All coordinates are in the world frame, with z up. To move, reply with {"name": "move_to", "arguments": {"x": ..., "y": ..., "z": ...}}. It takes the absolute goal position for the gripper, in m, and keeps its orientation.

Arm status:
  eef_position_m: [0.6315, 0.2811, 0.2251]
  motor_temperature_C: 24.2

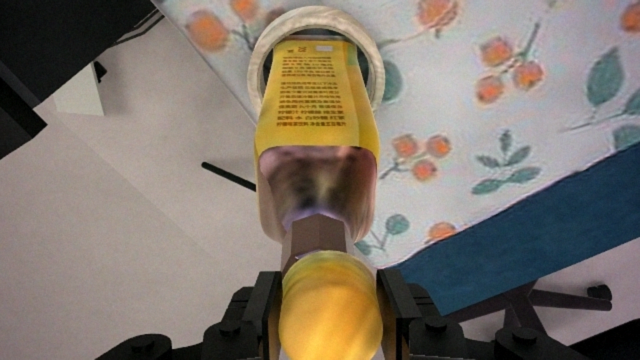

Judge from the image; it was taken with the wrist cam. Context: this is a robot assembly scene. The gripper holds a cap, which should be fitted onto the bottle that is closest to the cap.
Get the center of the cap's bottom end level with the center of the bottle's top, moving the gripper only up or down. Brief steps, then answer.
Now at [0.6315, 0.2811, 0.2251]
Move by [0.0000, 0.0000, -0.0092]
x: 0.6315 + 0.0000 = 0.6315
y: 0.2811 + 0.0000 = 0.2811
z: 0.2251 - 0.0092 = 0.2159
So: {"name": "move_to", "arguments": {"x": 0.6315, "y": 0.2811, "z": 0.2159}}
